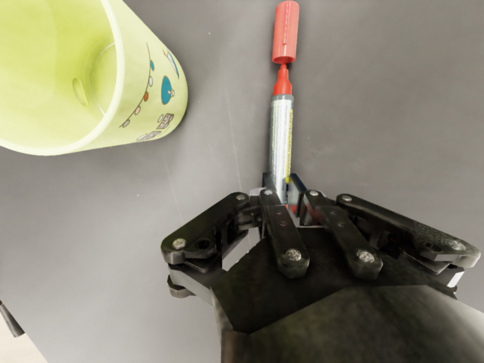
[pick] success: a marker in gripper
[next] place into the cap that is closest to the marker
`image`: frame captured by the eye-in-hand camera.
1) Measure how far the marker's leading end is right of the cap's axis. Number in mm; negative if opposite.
+0.3

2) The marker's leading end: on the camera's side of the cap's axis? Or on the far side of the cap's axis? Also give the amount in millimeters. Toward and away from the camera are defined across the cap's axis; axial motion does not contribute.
Can't tell exactly from this view: somewhere between 4.0 mm to the camera's side and 6.0 mm to the far side. A closer look or another angle would help.

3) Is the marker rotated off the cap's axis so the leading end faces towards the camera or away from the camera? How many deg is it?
Away, 8°

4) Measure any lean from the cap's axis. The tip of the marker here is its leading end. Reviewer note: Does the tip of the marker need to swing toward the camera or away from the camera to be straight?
The tip needs to swing 8° toward the camera.

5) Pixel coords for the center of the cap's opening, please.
[283, 60]

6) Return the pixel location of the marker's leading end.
[283, 62]

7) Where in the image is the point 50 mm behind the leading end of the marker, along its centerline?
[281, 127]

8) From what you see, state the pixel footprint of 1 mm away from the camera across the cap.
0.4

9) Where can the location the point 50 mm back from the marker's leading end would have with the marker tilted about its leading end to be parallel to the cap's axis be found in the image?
[278, 127]

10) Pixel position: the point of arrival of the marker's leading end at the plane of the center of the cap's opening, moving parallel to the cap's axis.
[283, 59]

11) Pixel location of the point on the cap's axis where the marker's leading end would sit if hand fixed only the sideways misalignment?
[283, 62]
